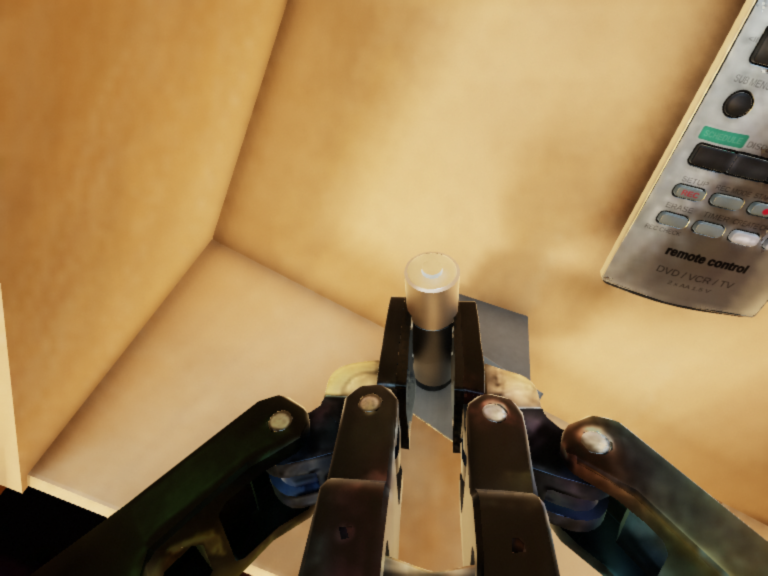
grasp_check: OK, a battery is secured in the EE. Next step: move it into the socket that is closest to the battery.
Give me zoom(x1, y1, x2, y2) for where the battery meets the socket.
zoom(330, 250, 520, 440)
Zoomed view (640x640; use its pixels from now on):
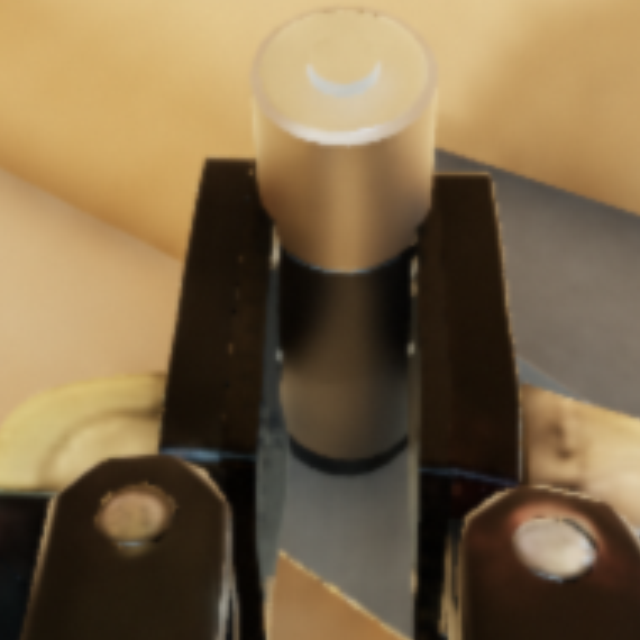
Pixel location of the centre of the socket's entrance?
[344, 397]
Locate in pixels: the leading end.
[347, 396]
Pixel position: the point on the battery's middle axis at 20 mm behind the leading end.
[345, 280]
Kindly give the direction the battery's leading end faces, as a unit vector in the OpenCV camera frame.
[0.08, 0.64, 0.76]
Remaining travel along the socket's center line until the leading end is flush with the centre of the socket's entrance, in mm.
Hard to tell when looking along the axis: roughly 0 to 13 mm. A side view would help.
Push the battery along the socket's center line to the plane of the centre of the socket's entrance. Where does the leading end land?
[347, 400]
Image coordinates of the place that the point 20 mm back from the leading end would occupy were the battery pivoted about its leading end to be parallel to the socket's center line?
[344, 365]
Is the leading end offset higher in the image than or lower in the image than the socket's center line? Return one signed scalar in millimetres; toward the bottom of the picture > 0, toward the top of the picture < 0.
0.3
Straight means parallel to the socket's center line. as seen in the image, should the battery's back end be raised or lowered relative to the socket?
it should be lowered.
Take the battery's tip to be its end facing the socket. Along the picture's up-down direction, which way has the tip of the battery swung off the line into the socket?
Downward
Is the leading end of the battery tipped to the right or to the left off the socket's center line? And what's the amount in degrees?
left, 0.9°
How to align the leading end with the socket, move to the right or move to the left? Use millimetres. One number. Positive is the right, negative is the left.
-0.3
